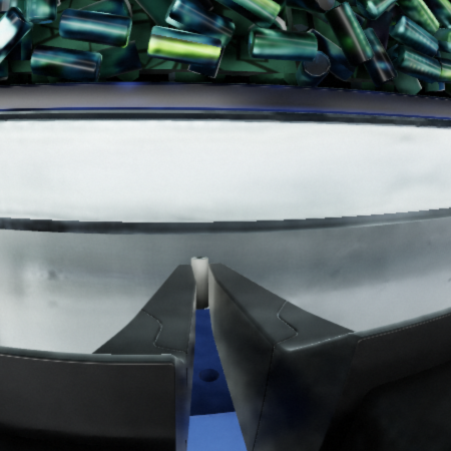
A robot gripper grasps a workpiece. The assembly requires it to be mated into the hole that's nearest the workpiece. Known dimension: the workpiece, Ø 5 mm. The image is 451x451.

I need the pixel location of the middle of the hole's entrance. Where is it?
(209, 375)
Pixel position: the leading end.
(200, 306)
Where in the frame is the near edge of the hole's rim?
(209, 381)
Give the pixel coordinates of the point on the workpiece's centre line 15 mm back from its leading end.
(199, 257)
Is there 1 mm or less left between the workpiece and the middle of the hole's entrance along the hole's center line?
No
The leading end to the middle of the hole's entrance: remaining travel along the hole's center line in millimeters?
29 mm
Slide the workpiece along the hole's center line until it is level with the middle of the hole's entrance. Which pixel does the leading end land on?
(200, 376)
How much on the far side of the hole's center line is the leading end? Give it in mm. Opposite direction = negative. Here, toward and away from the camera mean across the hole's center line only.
0
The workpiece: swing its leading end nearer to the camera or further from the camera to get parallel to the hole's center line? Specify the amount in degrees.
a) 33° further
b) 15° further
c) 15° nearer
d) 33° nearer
b
